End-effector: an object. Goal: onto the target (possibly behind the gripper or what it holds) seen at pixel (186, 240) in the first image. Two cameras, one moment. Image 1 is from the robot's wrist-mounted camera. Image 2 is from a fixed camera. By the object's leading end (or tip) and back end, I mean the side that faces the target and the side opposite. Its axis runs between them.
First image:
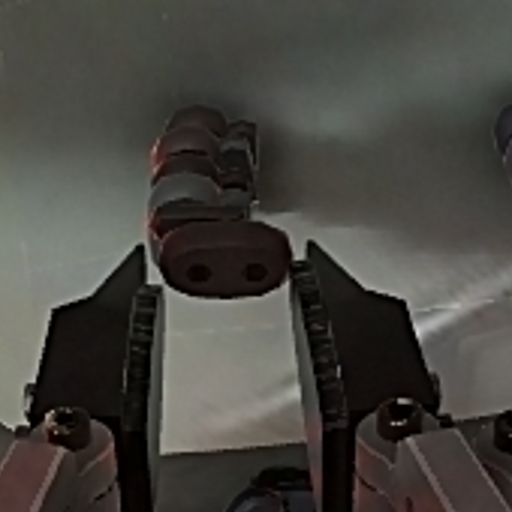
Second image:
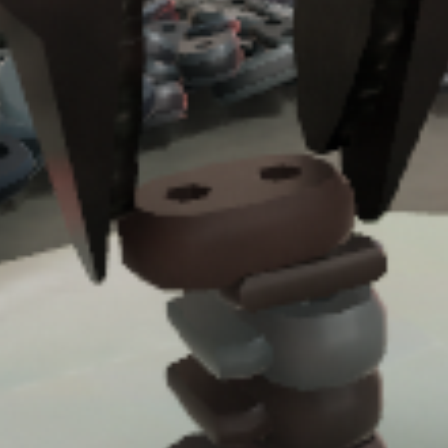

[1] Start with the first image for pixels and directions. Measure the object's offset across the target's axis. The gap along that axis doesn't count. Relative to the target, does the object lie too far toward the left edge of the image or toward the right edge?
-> It lies too far toward the right edge.
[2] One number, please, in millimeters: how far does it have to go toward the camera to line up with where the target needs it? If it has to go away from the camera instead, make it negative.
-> -2.8 mm
